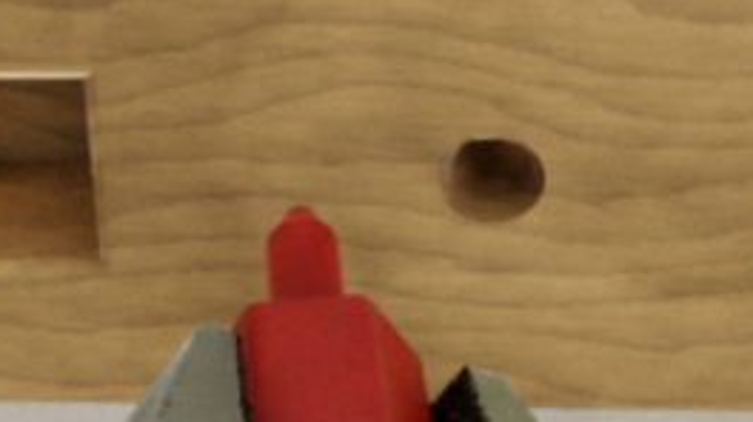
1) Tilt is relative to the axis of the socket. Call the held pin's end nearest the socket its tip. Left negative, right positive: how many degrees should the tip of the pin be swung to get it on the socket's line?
5°

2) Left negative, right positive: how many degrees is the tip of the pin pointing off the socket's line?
-5°

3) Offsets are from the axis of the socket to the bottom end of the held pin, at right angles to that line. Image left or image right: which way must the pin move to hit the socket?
Image right

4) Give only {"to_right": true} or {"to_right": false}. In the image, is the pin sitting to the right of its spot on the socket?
{"to_right": false}

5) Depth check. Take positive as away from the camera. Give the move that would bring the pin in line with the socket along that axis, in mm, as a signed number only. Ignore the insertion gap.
+5.8

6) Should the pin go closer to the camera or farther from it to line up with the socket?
Farther
